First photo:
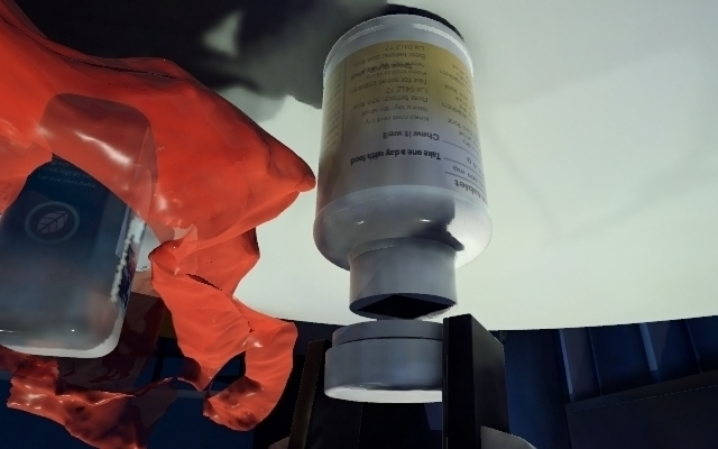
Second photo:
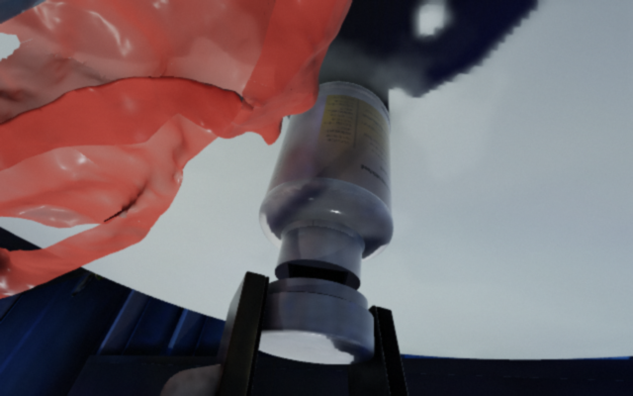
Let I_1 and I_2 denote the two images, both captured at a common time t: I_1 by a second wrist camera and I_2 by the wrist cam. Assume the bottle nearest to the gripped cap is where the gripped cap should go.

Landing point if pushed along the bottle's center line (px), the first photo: (396, 307)
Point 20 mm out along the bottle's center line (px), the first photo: (405, 380)
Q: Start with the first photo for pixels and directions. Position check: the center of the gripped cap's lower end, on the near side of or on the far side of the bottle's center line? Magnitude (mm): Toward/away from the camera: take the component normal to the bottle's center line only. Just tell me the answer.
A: Near side, 1.8 mm
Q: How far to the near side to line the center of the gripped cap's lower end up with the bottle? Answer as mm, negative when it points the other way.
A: -1.8
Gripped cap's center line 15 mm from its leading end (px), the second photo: (309, 348)
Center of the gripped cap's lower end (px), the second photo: (314, 300)
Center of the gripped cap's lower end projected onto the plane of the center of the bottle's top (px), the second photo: (317, 277)
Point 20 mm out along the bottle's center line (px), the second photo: (308, 338)
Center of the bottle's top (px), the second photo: (317, 279)
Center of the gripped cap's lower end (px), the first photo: (396, 336)
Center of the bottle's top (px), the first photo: (403, 308)
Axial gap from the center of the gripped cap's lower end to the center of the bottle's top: 8.5 mm
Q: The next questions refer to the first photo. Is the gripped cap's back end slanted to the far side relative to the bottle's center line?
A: No
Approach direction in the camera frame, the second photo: [0.14, -0.78, 0.62]
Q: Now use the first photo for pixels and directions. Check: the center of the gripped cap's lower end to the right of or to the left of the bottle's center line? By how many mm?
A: Left, 2.0 mm
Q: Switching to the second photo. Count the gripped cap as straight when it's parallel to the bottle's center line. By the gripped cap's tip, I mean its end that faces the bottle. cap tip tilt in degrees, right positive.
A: -2
